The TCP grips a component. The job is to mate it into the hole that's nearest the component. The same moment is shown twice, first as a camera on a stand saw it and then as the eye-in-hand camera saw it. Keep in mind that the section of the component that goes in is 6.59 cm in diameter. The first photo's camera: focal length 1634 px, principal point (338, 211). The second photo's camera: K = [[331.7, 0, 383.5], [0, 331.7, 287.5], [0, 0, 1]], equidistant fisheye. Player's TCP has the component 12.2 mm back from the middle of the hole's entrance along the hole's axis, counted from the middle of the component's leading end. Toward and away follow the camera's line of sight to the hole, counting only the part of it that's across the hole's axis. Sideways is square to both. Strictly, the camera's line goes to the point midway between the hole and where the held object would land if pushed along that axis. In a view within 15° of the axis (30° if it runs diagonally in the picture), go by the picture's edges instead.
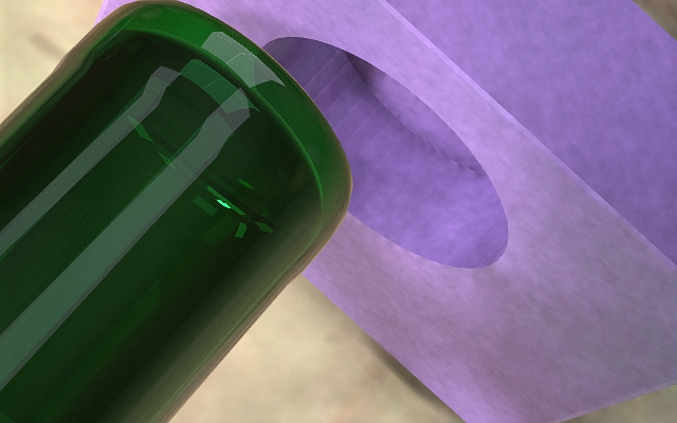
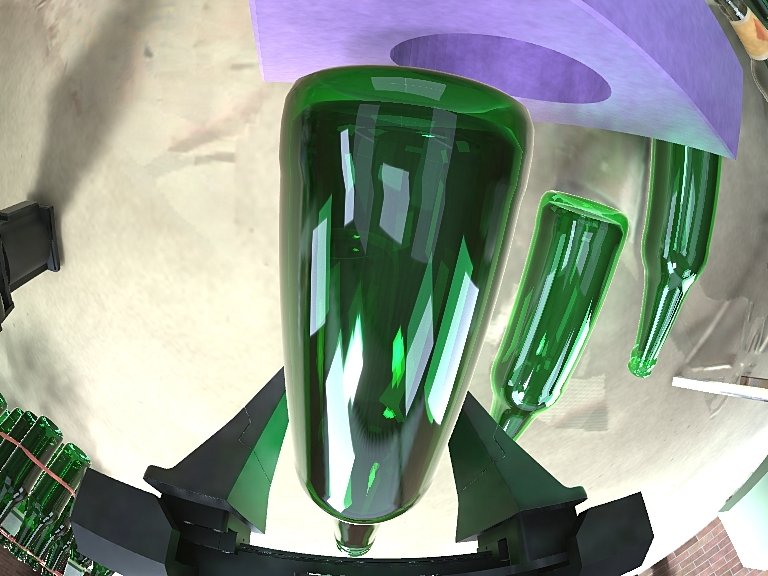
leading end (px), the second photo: (412, 88)
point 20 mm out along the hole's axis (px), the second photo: (492, 133)
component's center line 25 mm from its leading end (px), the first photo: (167, 183)
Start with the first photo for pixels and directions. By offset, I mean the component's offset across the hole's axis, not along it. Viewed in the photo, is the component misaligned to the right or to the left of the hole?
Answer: Left
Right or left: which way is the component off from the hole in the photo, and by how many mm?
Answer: Left, 29.0 mm
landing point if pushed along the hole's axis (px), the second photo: (418, 47)
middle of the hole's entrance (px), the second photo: (500, 73)
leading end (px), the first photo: (243, 101)
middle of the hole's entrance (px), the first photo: (377, 157)
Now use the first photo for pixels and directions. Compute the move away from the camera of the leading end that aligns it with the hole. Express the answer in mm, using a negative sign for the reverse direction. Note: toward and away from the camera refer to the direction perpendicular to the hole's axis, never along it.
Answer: +1.9
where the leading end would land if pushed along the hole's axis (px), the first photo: (279, 63)
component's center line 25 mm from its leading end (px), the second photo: (401, 177)
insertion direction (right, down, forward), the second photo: [0.11, -0.90, -0.42]
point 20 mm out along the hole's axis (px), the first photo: (320, 222)
